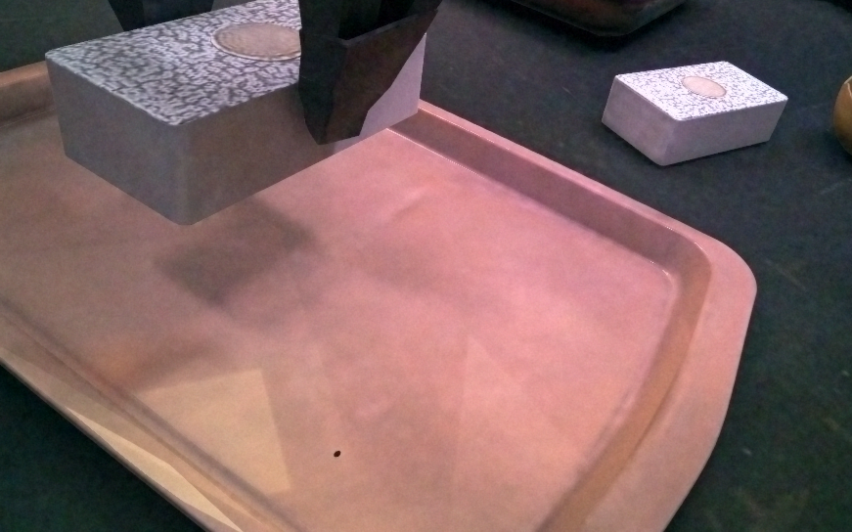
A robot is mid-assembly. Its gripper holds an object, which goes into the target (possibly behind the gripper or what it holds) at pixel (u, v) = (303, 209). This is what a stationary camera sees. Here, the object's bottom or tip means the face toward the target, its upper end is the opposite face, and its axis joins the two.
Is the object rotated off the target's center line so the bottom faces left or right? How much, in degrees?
1° right
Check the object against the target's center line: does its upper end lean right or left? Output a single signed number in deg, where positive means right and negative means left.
-1
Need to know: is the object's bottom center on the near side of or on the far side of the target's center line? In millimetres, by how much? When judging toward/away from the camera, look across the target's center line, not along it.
12 mm to the near side
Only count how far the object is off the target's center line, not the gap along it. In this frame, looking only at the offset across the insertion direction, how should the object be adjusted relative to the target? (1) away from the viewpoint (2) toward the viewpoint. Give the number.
1
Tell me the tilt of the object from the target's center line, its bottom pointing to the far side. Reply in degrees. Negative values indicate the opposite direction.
-1
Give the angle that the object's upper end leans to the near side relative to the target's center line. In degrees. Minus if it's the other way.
-1
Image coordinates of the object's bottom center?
x=263, y=129
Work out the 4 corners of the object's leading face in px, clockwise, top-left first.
x=59, y=153, x=315, y=63, x=422, y=111, x=184, y=230
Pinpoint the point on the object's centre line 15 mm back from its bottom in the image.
x=261, y=67
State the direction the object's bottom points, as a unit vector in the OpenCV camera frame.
[-0.17, 0.81, 0.56]
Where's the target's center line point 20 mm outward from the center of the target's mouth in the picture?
x=305, y=145
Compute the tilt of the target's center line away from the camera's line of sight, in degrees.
54
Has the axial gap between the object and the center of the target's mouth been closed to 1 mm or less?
no
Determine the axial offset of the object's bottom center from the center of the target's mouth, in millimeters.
31
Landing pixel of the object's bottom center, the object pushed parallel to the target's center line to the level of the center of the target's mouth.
x=263, y=238
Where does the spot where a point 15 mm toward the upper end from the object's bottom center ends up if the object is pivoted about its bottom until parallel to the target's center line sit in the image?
x=263, y=68
